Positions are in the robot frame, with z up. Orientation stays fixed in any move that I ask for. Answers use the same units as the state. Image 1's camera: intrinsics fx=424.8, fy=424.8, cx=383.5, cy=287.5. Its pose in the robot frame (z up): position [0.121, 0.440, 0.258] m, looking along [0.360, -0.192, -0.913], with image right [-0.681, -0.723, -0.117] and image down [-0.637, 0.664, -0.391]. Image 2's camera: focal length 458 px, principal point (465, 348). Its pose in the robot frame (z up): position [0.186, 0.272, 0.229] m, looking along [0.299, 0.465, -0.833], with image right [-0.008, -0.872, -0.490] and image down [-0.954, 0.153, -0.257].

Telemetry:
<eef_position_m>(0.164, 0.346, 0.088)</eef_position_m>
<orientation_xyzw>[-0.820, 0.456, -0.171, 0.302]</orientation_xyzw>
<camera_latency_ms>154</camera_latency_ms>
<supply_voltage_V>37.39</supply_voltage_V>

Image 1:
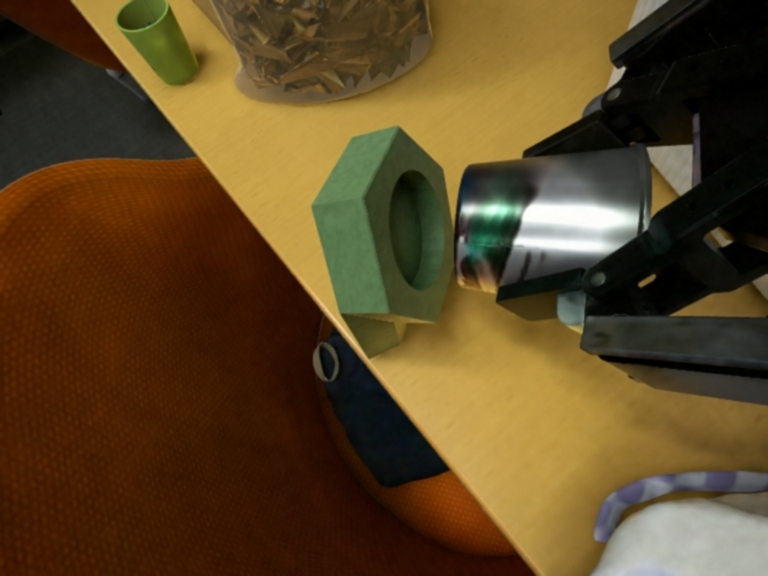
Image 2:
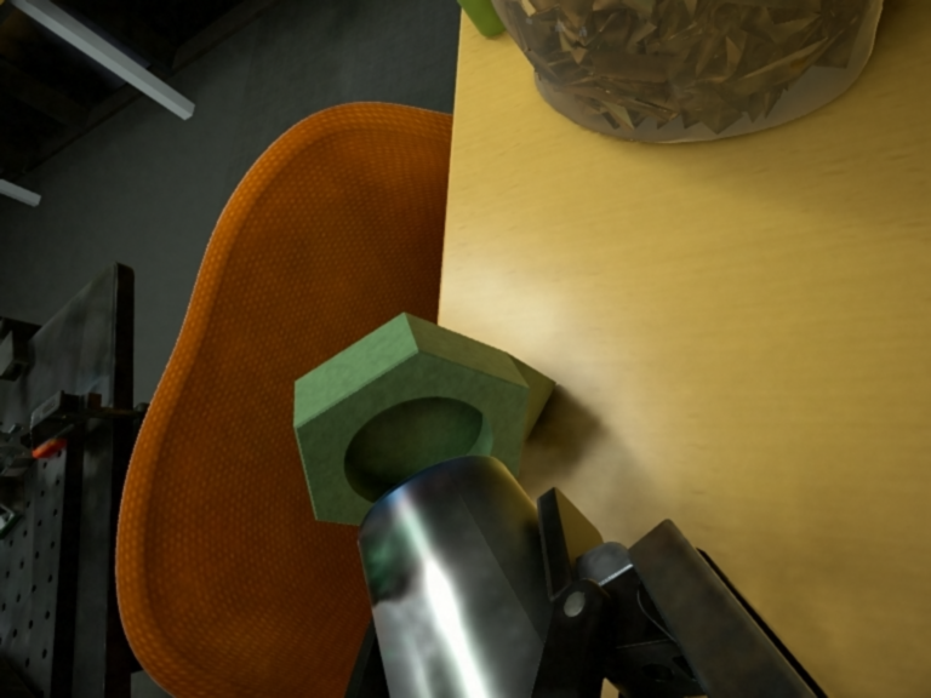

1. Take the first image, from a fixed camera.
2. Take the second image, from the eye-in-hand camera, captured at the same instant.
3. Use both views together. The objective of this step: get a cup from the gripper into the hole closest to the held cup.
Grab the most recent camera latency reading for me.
154 ms
